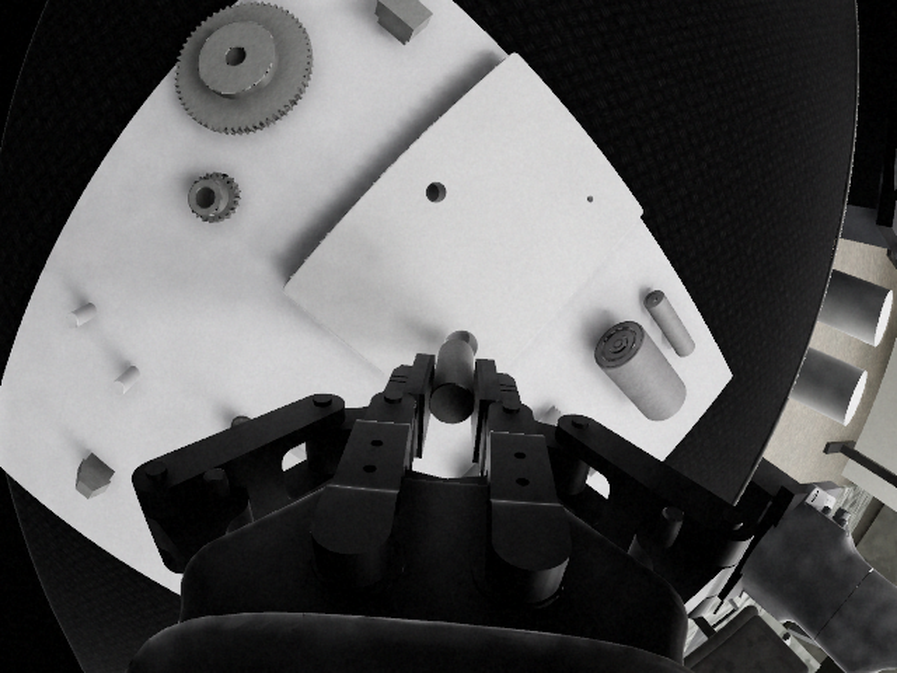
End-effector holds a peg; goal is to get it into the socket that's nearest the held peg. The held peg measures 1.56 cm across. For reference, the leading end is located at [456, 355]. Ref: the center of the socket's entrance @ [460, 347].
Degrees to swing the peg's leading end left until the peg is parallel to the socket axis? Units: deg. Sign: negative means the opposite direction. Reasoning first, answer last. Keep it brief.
Leading end at [456, 355]
30 mm back along its center line: [453, 382]
If it were straight, that would be at [476, 382]
The difference has a component of 21.9 px left
At about 2.57 px/mm, that's 21.9 / 2.57 = 8.5 mm
Its back end leans asin(8.5 / 30) = 16° that way, so its leading end points right
=> 16
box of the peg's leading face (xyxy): [438, 338, 473, 371]
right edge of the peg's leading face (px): [473, 355]
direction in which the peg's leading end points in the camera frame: [0.05, -0.29, 0.96]
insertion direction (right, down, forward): [-0.24, -0.30, 0.92]
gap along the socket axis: 10.9 mm
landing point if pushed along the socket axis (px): [450, 347]
